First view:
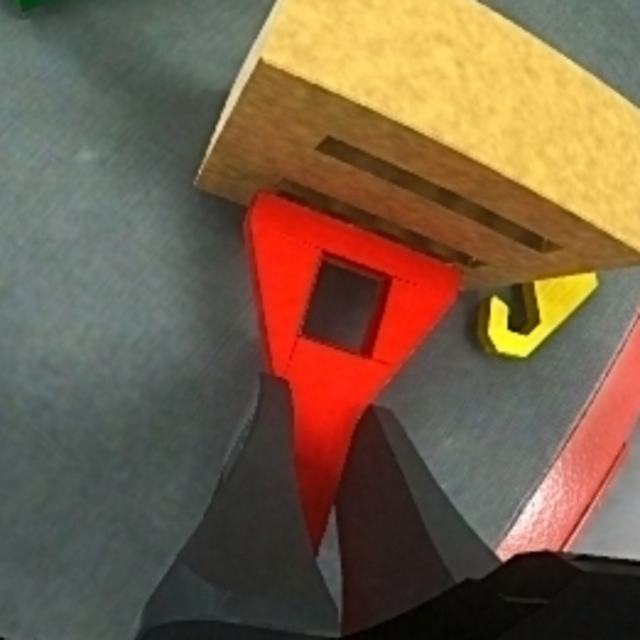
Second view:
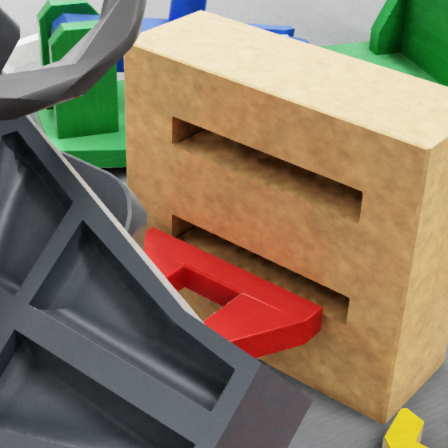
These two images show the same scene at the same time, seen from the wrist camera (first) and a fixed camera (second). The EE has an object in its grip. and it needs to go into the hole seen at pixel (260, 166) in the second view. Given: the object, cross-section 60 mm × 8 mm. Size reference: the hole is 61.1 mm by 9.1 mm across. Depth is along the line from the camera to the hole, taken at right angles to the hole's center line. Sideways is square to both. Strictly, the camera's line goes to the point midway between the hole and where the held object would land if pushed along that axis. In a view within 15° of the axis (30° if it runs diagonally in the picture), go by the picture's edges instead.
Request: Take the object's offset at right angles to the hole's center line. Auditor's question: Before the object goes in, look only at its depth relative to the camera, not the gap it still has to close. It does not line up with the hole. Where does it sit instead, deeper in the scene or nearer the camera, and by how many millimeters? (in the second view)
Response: Deeper in the scene, 28.8 mm
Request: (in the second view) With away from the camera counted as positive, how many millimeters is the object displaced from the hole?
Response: 28.8 mm
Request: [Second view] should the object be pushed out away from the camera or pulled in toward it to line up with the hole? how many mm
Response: pulled in toward the camera, 28.8 mm
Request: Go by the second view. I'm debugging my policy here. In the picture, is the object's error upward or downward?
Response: Downward
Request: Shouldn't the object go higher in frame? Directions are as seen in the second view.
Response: Yes
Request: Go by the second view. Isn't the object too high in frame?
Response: No
